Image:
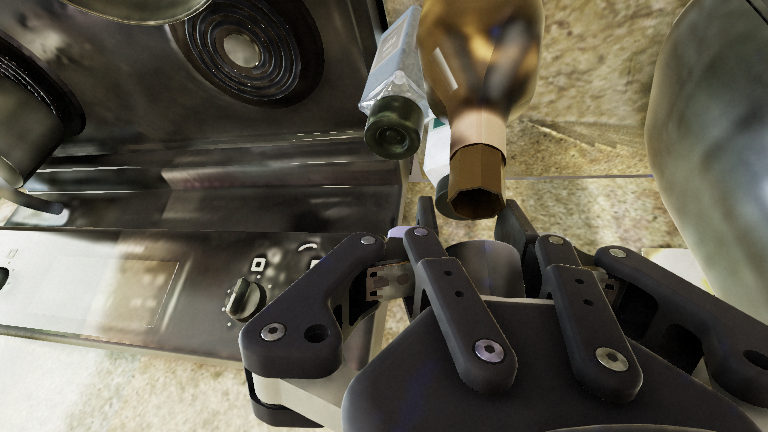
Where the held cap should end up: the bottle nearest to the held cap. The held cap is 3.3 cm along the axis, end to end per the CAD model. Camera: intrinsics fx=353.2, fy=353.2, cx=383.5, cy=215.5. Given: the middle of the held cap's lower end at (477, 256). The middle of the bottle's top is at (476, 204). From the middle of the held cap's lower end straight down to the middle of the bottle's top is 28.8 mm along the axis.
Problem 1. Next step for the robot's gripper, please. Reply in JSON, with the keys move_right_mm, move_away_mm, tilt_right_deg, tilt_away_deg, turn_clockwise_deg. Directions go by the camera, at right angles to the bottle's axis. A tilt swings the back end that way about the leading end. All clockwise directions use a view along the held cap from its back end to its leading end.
{"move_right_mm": -0.7, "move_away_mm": 4.1, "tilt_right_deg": -5, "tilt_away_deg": -5, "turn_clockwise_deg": 0}
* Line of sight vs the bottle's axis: 52.2°
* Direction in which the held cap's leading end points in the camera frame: [0.06, -0.85, 0.52]
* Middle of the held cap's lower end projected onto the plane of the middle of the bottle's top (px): (478, 198)
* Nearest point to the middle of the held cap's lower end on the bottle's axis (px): (475, 261)
